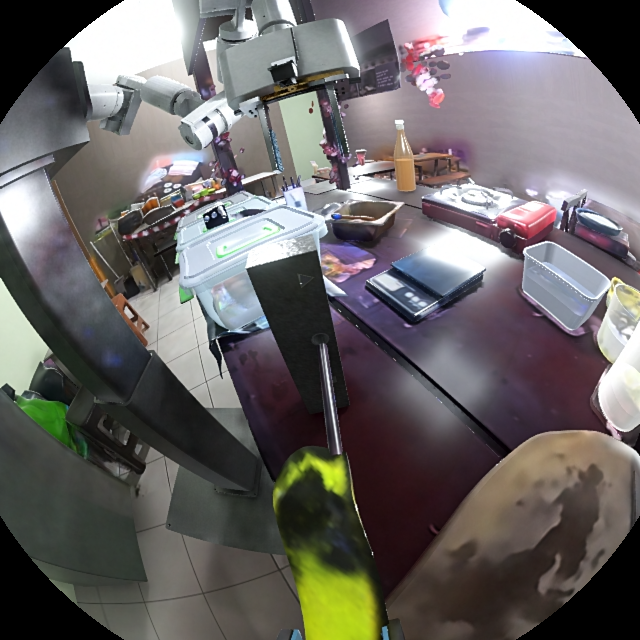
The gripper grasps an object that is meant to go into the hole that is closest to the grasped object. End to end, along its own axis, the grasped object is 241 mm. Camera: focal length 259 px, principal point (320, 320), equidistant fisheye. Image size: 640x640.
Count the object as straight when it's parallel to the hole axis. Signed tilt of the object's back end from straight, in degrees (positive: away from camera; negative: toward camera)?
-3°
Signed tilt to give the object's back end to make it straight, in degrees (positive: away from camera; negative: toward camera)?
+3°
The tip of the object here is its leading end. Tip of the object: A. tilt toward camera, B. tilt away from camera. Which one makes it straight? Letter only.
A
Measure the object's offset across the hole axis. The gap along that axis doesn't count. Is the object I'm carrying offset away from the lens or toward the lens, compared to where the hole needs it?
It's offset away from the lens.
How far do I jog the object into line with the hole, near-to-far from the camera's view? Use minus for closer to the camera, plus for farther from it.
-2.0 mm
